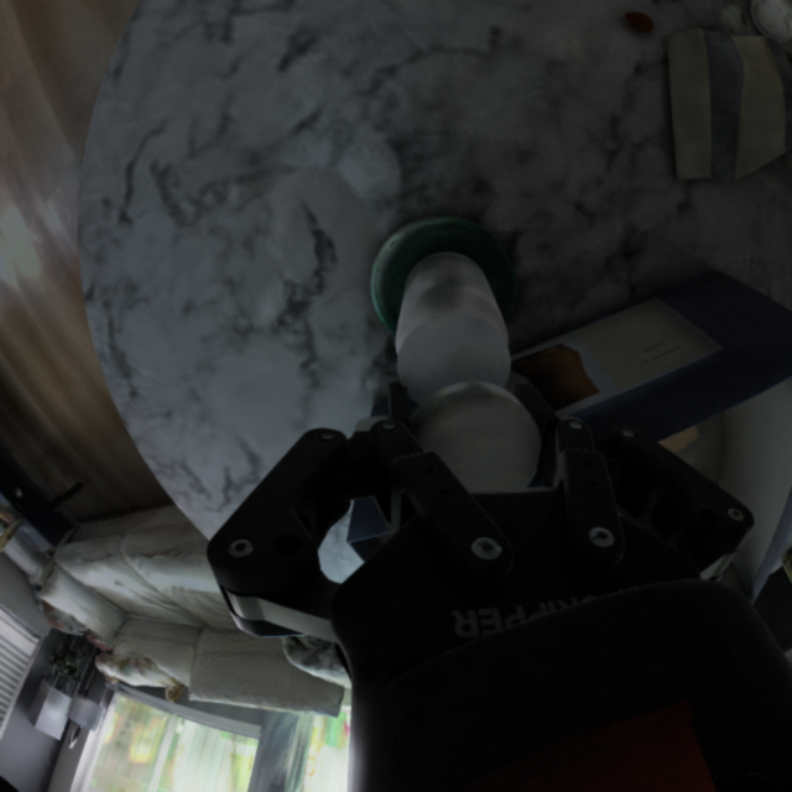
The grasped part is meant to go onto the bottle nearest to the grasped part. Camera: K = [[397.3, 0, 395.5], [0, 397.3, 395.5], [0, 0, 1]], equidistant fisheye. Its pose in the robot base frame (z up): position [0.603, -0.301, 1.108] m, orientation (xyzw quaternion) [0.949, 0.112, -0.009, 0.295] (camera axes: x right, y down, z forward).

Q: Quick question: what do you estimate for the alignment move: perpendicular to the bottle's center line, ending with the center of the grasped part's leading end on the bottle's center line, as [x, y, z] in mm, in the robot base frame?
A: [-11.4, 21.0, 0.0]
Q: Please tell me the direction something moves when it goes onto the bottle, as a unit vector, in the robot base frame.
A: [0.00, 0.00, -1.00]
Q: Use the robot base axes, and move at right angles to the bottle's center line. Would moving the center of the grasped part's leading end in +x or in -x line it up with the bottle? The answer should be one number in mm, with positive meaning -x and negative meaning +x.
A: 11.4
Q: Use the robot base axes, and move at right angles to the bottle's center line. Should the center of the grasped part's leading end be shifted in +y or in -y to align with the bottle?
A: +y
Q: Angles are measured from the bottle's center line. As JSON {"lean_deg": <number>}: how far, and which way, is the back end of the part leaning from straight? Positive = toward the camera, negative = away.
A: {"lean_deg": 12}
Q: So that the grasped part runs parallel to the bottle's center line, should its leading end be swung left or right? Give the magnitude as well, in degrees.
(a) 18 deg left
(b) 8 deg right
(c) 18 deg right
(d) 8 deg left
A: b
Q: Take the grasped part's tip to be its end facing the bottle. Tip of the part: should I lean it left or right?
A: Right.
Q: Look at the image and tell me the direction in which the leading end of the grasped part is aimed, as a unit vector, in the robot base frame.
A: [-0.06, -0.25, -0.97]
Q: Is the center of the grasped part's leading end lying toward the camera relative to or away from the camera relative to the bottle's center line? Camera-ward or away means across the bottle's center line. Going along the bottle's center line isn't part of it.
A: away
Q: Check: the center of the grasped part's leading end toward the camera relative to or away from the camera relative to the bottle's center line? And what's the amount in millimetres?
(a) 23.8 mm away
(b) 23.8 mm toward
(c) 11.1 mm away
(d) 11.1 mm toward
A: a
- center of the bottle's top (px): [454, 368]
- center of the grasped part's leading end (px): [468, 443]
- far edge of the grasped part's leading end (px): [474, 495]
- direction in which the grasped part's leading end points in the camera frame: [-0.03, -0.35, 0.93]
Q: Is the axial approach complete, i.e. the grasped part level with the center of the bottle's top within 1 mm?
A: no
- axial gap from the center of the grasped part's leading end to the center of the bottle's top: 16.3 mm
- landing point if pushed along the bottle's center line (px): [466, 417]
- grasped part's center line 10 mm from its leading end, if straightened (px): [470, 461]
